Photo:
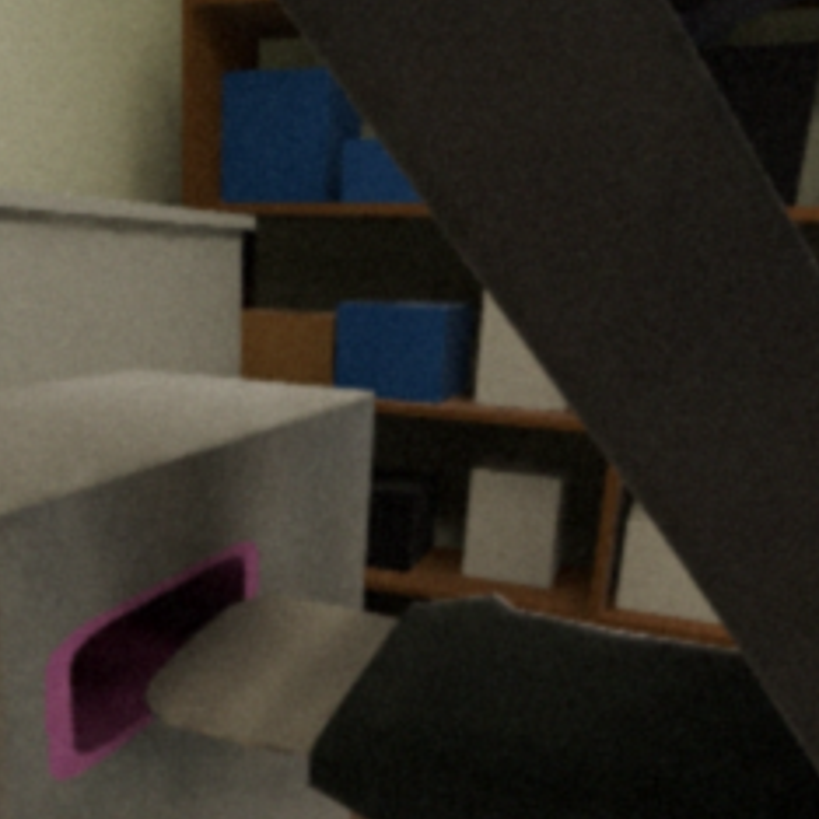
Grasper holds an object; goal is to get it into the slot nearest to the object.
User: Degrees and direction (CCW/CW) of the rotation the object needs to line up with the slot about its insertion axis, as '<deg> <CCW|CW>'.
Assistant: 8 CW
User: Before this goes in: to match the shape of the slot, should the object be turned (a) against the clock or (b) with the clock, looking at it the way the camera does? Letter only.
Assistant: b
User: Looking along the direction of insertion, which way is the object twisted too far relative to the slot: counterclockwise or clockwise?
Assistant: counterclockwise
